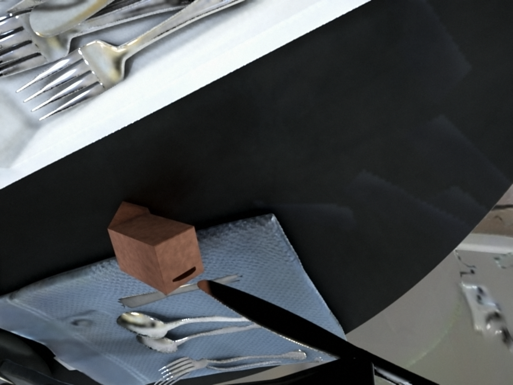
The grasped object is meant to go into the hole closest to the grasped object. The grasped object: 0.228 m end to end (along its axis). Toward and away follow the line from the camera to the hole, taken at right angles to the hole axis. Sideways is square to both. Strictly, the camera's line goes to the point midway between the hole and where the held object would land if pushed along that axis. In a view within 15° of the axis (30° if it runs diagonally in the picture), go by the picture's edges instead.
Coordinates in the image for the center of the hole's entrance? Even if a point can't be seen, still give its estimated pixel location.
[184, 275]
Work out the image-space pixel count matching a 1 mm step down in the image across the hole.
1.6
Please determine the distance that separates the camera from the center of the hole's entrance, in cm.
24.3 cm
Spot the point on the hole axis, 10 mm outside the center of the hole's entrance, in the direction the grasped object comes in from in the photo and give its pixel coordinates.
[194, 279]
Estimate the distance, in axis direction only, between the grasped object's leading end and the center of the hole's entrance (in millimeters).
4 mm
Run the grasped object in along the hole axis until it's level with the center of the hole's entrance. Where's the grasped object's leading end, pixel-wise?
[195, 280]
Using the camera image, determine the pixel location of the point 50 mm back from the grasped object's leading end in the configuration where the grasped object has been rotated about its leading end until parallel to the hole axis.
[254, 306]
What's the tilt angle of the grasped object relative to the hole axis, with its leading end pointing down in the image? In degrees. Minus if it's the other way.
-1
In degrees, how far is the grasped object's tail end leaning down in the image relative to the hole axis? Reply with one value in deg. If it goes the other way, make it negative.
+1
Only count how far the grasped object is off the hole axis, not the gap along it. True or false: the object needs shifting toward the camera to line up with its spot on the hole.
True
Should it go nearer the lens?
Yes
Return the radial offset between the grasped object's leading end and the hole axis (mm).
10 mm
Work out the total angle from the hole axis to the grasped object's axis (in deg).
1 degree
